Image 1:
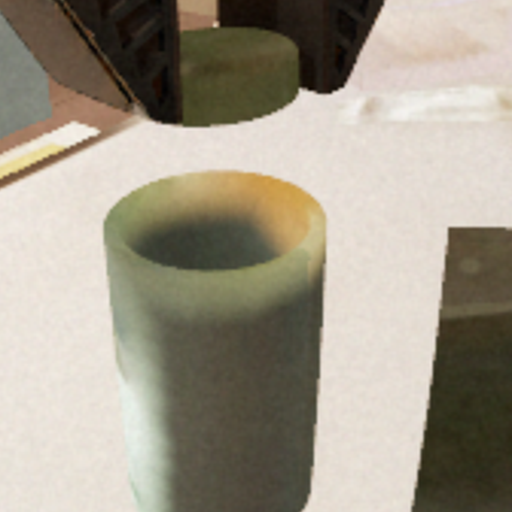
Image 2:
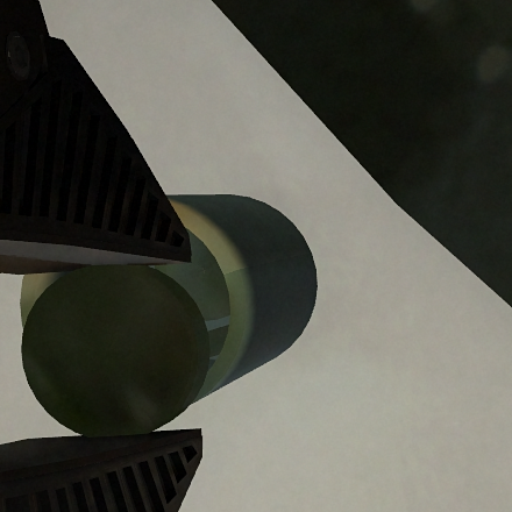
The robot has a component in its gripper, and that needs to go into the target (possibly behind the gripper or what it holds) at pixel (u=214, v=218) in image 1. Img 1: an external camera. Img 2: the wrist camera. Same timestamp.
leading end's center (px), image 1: [212, 94]
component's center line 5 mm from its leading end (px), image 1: [210, 63]
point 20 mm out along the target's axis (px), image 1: [210, 109]
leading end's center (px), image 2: [125, 347]
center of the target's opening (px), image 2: [132, 308]
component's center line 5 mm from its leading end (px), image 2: [112, 352]
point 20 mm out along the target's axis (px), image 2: [90, 319]
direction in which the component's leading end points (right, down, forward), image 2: [0.02, -0.11, 0.99]
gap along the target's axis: 25.7 mm
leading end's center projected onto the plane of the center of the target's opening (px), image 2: [174, 330]
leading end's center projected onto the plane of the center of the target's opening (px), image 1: [217, 242]
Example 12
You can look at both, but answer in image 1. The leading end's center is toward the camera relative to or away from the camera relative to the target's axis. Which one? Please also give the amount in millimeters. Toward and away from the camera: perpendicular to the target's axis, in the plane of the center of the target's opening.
8.0 mm toward
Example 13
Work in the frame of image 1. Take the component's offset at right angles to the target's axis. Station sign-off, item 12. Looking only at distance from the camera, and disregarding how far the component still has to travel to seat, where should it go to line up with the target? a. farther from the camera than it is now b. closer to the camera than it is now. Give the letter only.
a
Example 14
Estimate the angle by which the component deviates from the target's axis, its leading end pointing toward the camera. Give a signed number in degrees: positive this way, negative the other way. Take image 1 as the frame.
1
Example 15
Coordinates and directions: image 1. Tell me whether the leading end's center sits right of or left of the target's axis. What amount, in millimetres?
0.4 mm right
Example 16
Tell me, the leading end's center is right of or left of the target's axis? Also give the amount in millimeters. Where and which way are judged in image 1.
0.4 mm right
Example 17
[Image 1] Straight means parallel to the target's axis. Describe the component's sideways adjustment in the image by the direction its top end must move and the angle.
Right, 2°
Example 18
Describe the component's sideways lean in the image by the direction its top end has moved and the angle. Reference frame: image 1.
Left, 2°
